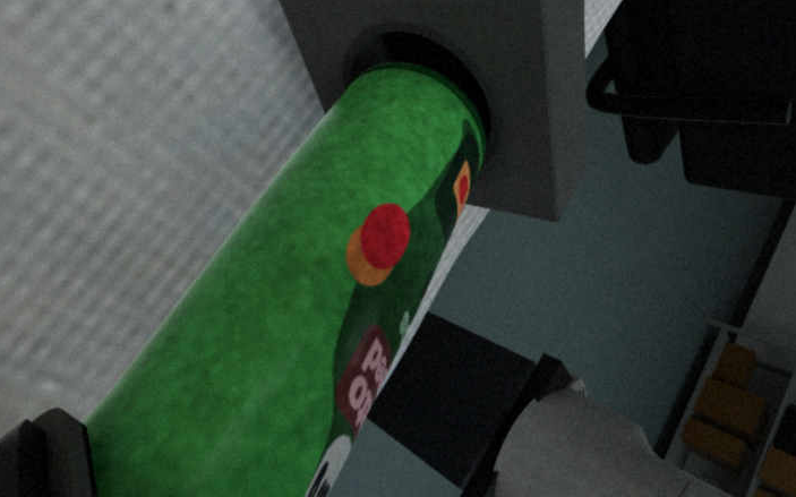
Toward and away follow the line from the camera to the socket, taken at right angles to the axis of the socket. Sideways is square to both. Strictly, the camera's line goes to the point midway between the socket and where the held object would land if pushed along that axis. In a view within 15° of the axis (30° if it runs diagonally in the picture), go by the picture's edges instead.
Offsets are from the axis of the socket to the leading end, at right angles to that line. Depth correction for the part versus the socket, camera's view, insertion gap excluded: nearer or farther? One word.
nearer
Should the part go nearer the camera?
Yes
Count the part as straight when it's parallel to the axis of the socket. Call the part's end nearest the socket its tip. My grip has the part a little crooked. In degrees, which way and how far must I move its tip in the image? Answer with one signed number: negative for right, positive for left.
-5°
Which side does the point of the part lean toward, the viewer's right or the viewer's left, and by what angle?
The viewer's left, 5°
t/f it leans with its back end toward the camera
true
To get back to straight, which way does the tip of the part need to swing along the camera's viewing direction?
Toward the camera
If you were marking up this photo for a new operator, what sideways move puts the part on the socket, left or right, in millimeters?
Left, 5.2 mm
